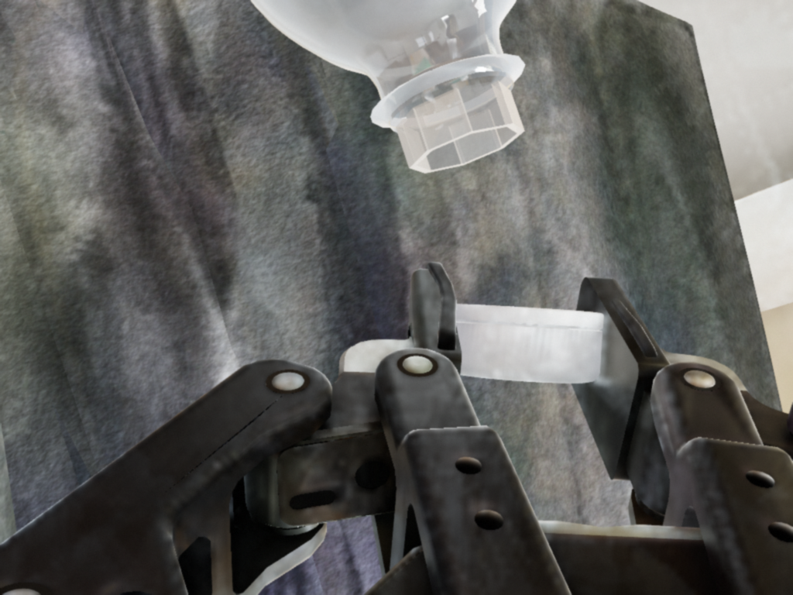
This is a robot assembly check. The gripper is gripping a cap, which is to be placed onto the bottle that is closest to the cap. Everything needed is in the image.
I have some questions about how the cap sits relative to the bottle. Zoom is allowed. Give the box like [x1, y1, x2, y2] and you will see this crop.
[310, 70, 730, 490]
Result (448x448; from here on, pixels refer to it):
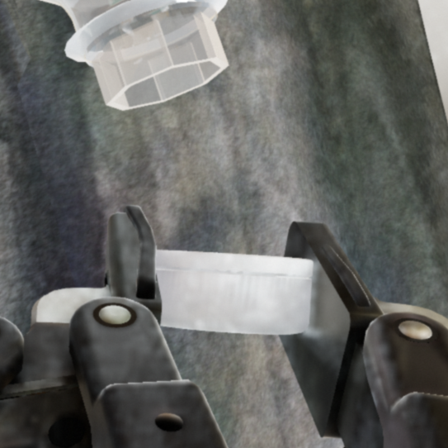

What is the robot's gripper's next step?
Swing the cap's tail end 22.0° right, pivoting on its leading end. Move the cap 7.5 mm away from the camera. Then guide it straight on.

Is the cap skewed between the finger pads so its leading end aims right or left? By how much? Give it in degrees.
0.5° right

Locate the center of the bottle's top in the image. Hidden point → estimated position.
(168, 85)

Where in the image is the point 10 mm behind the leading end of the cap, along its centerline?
(223, 314)

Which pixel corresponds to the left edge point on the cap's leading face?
(142, 250)

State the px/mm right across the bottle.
5.6

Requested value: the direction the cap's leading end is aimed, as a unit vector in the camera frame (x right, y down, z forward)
[0.06, -1.00, 0.02]

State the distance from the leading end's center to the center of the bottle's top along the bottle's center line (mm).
32.9

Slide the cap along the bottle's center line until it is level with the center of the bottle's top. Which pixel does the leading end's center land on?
(164, 75)

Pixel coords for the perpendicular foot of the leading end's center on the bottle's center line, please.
(226, 257)
